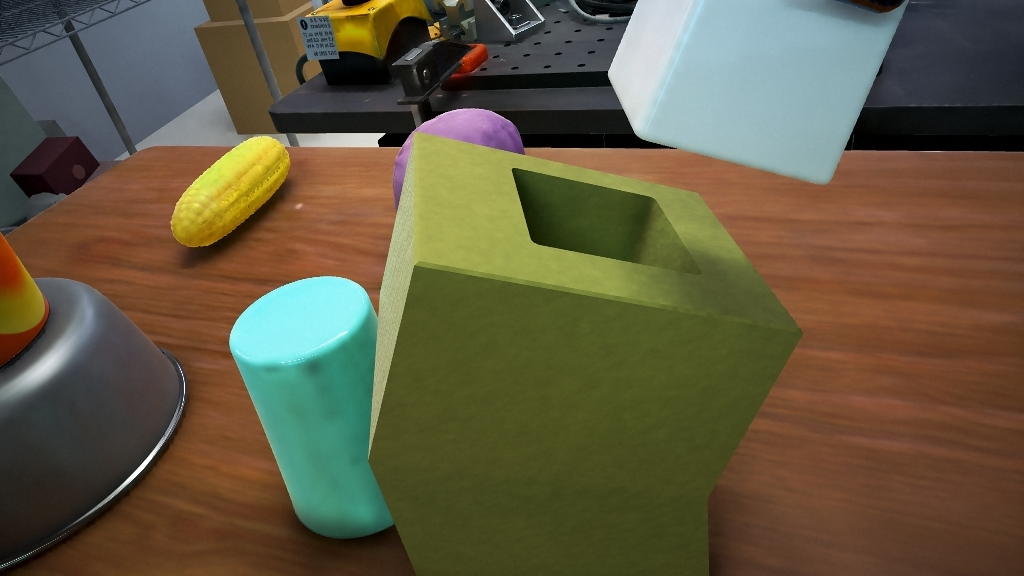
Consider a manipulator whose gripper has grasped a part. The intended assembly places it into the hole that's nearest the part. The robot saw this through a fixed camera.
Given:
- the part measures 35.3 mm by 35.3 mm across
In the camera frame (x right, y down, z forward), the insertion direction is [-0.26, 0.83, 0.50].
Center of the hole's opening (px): [600, 217]
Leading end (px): [707, 128]
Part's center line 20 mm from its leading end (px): [753, 19]
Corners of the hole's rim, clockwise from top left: [510, 166], [654, 197], [704, 276], [531, 243]
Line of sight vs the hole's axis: 68 degrees
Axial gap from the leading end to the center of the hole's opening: 27.2 mm
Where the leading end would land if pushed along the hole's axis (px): [654, 252]
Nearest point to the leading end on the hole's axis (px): [645, 96]
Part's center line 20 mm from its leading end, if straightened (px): [753, 19]
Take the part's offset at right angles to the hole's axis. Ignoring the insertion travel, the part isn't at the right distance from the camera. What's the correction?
Move it farther from the camera.
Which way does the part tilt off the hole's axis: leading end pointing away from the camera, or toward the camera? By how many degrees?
Away, 1 degree
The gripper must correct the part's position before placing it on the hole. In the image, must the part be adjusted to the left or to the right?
To the left
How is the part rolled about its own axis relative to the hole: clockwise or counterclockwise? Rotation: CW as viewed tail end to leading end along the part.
Clockwise
